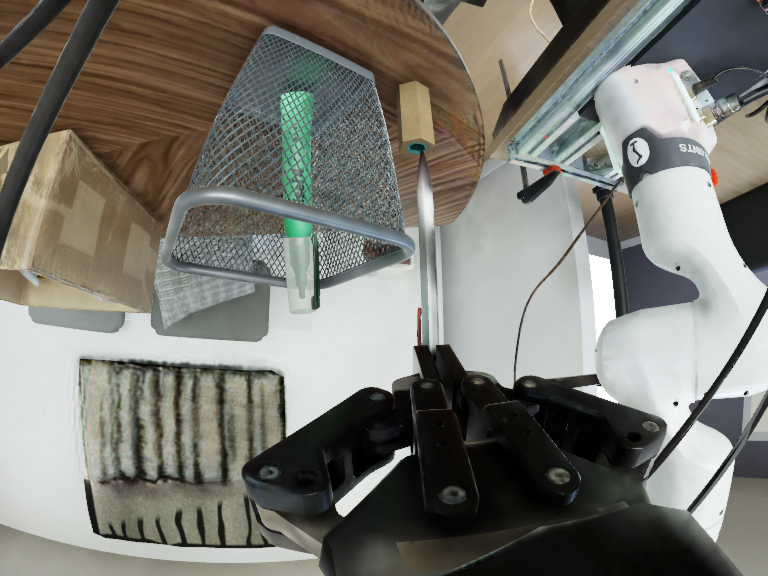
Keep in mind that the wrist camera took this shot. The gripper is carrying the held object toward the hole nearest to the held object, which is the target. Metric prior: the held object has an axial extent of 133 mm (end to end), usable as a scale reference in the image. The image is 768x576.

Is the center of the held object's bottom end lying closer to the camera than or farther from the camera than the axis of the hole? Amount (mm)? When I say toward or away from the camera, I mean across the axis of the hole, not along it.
1 mm closer
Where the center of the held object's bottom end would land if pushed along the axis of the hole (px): (421, 147)
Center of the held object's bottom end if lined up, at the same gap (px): (417, 151)
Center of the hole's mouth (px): (416, 148)

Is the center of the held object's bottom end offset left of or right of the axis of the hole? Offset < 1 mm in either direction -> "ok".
Right

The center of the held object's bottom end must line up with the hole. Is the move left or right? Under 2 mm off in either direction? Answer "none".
Left
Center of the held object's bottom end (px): (422, 150)

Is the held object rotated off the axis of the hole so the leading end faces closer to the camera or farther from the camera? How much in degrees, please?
5° closer

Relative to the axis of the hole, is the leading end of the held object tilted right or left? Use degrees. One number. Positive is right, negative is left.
1
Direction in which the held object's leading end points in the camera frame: [-0.02, -0.99, 0.11]
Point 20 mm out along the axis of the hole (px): (419, 179)
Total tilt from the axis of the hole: 5°
